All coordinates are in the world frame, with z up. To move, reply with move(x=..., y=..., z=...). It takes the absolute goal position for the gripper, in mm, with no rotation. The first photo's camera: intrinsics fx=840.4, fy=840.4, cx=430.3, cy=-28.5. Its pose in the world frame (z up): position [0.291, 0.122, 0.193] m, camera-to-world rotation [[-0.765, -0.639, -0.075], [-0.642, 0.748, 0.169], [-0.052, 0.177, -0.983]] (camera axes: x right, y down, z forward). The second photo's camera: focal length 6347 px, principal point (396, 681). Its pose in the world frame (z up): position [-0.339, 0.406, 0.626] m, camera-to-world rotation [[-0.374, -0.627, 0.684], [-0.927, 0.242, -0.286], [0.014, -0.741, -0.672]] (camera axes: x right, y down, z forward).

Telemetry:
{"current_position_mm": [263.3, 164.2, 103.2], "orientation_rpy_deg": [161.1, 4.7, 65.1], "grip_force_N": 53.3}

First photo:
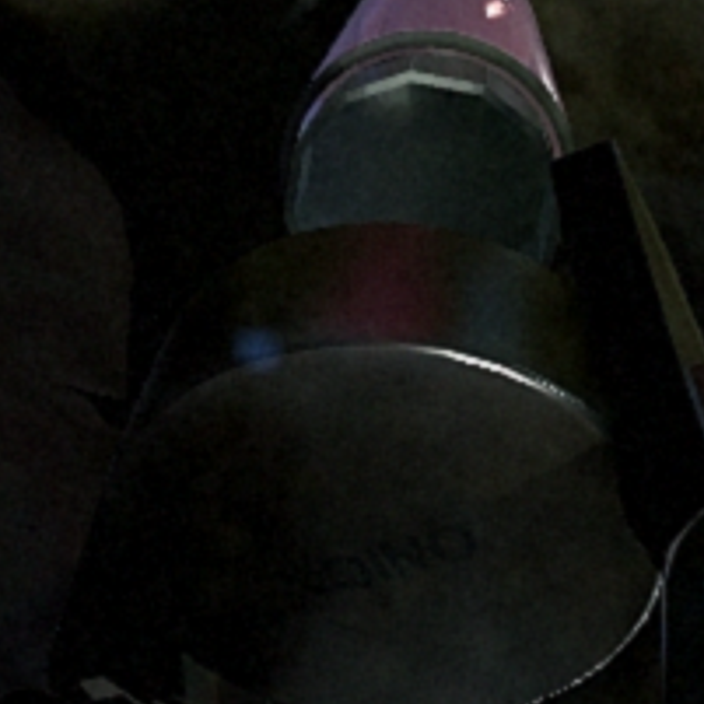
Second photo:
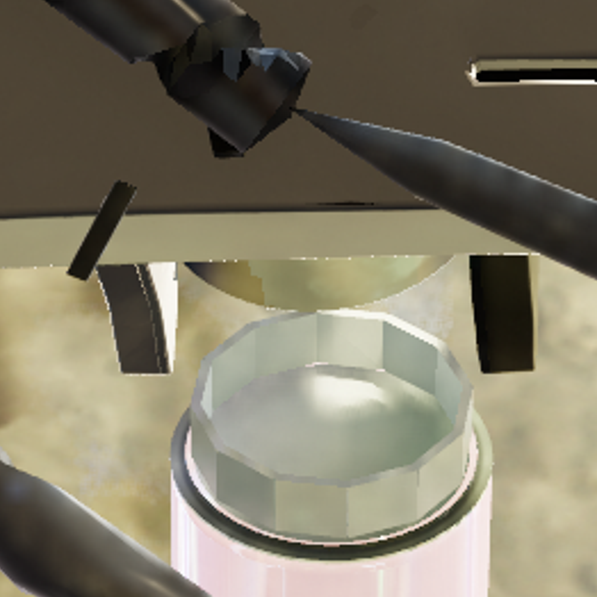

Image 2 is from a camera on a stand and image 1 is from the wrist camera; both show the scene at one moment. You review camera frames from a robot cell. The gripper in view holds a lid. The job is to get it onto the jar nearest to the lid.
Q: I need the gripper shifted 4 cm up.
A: move(x=263.3, y=164.2, z=143.2)
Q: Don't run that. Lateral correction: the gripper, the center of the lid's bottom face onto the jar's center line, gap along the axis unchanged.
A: move(x=264.6, y=162.1, z=103.2)
